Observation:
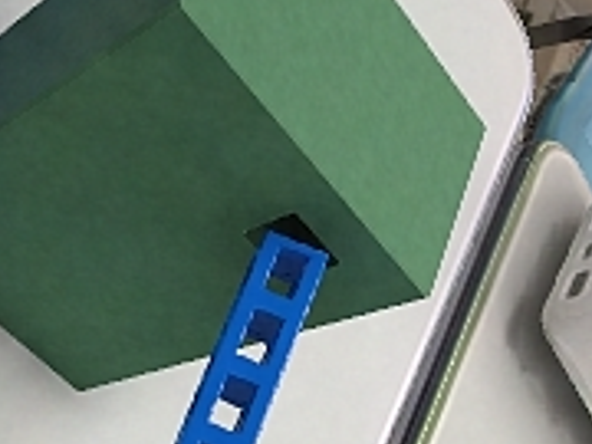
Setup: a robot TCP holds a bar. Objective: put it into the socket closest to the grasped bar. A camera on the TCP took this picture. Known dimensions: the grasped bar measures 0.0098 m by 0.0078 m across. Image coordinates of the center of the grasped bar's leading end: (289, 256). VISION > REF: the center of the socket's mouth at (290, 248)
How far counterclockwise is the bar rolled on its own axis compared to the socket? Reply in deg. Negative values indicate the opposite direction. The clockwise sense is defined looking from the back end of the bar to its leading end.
+33.3
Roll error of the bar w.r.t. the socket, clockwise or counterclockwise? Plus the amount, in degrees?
33.3° counterclockwise
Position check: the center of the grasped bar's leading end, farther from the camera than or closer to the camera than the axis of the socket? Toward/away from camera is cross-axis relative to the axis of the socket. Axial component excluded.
Closer
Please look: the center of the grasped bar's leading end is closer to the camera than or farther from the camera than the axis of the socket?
Closer
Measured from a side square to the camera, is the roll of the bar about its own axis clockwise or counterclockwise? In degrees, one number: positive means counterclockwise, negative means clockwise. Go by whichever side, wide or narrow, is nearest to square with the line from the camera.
-6.3
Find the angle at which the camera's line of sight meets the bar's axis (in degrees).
51.0
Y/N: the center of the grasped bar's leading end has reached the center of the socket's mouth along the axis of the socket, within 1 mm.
No
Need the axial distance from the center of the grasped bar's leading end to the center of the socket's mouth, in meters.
0.004
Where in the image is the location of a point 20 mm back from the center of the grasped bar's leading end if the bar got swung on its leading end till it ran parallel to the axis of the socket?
(247, 364)
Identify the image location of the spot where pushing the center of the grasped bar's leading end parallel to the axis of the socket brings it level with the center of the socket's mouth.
(297, 237)
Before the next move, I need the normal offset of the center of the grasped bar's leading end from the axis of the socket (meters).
0.003
